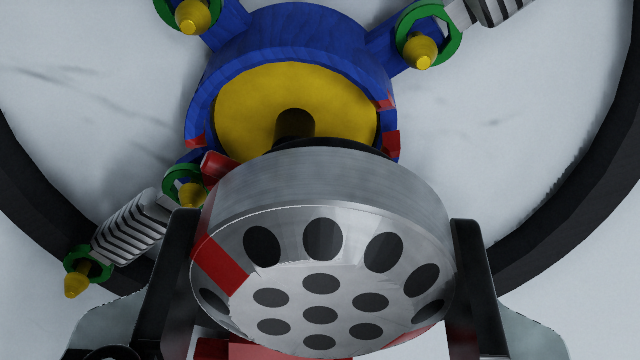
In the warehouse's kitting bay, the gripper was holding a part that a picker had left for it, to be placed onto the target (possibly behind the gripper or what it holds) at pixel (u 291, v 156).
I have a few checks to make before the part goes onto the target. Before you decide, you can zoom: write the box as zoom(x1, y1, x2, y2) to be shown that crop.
zoom(180, 0, 540, 360)
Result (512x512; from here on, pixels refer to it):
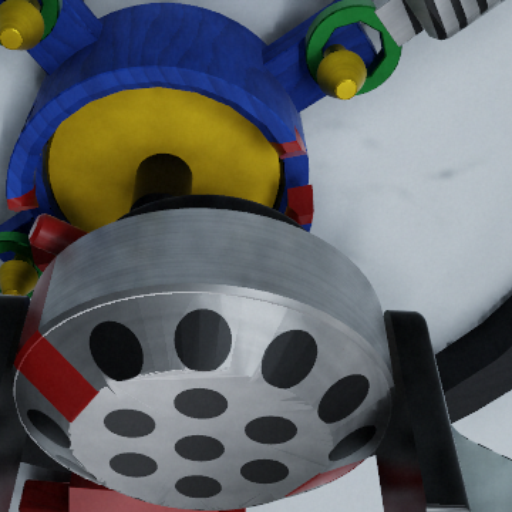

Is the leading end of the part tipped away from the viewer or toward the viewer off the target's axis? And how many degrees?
7 degrees toward

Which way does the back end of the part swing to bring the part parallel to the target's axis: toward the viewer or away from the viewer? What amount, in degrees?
7 degrees toward

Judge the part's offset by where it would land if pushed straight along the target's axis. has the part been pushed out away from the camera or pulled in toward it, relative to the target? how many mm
pushed out away from the camera, 8.6 mm

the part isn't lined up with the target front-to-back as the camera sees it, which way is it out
back, away from the camera

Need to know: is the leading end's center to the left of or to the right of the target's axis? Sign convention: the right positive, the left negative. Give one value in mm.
+10.1

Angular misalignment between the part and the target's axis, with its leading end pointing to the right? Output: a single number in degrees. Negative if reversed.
+1

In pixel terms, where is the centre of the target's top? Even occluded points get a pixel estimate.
[159, 221]

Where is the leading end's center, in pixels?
[207, 286]

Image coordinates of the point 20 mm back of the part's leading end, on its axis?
[203, 371]

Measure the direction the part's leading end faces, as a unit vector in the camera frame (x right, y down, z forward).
[0.05, -0.71, 0.71]

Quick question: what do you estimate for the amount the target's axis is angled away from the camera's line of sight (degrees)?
36

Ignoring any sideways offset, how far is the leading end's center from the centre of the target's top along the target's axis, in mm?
8.3 mm

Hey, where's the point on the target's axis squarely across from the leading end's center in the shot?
[156, 247]

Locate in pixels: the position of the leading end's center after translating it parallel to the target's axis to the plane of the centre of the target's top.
[208, 259]
